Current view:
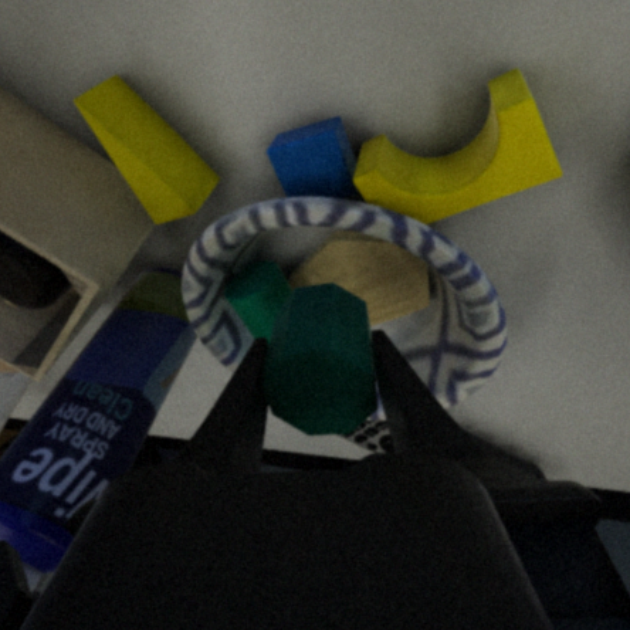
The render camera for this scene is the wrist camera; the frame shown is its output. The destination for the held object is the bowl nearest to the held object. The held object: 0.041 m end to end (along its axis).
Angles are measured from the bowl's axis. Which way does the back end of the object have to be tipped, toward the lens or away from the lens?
Away from the lens
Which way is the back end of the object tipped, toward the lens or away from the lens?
Toward the lens
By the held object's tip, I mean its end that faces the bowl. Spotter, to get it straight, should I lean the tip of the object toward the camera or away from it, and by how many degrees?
Toward the camera, 14°
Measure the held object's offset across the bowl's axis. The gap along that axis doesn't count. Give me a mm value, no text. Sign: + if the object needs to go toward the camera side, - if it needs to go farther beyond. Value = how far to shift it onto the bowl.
-20.9
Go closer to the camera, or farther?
Farther.
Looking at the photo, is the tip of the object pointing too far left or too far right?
It's pointing too far left.
